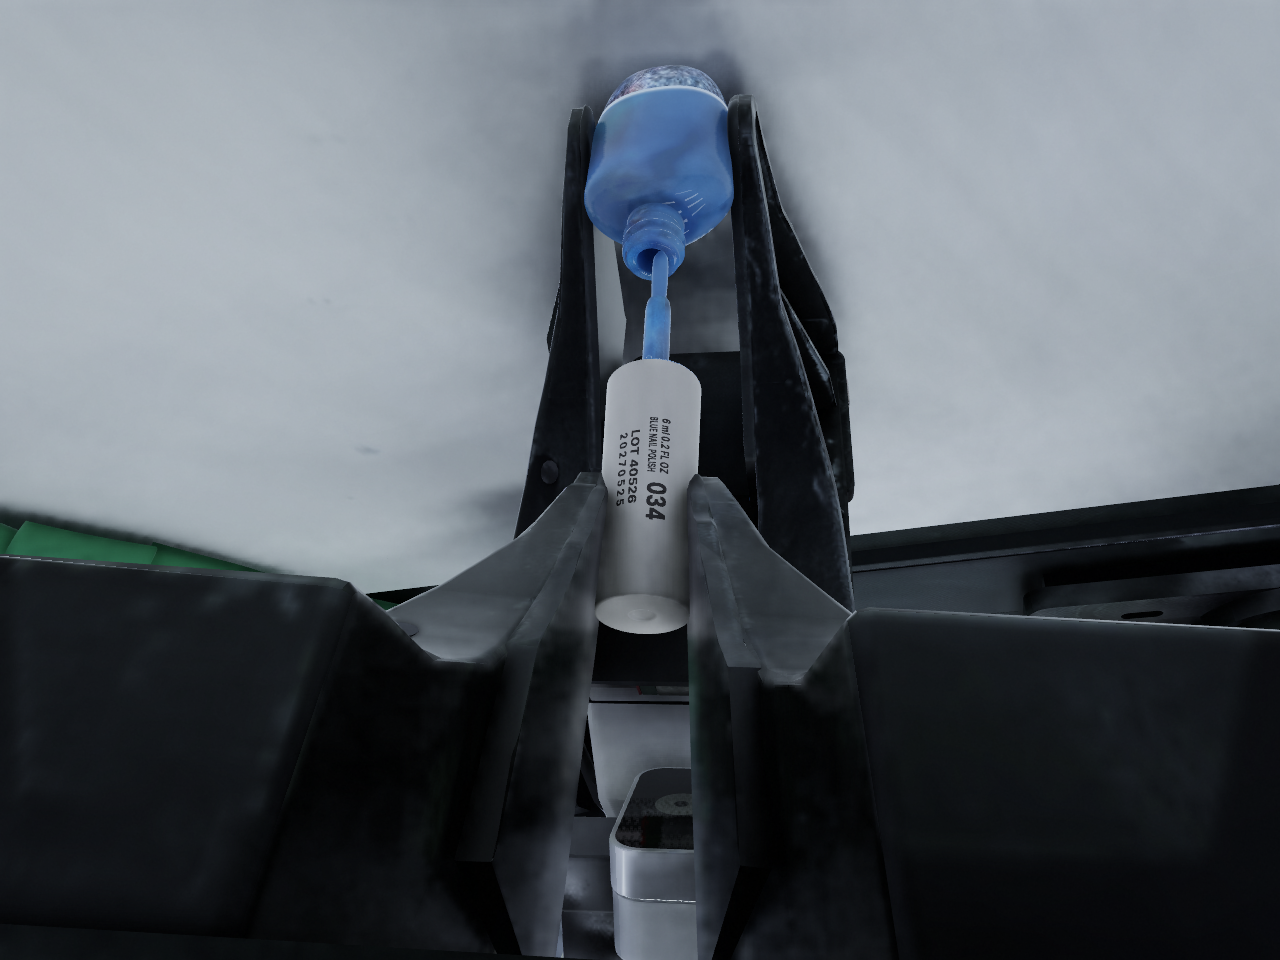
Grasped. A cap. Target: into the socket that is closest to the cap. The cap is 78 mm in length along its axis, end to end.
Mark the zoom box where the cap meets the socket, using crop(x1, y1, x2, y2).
crop(550, 180, 740, 370)
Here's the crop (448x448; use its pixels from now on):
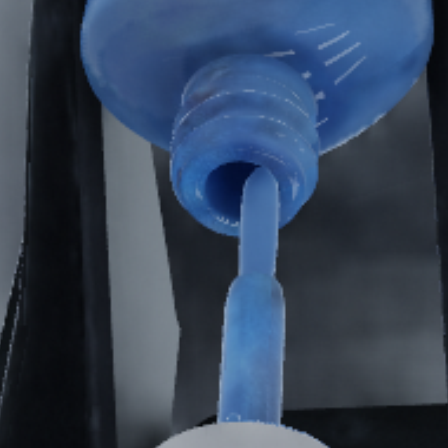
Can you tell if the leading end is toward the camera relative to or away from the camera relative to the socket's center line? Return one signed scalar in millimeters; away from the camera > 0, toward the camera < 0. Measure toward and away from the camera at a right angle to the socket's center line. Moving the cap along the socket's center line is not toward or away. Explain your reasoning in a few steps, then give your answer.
Leading end at [262, 173], socket at [241, 191]
Gap along the axis ≈ 0.2 mm
Pushed straight in, it lands at [262, 171]
Its miss has a component of 21.9 px toward the camera
Scale that way ≈ 9.07 px/mm
Offset = 21.9 / 9.07 = 2.4 mm
Answer: -2.4
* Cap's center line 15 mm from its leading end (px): [255, 304]
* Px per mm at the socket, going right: 11.8
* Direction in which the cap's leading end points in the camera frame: [0.05, -0.84, 0.54]
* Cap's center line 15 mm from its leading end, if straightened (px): [253, 302]
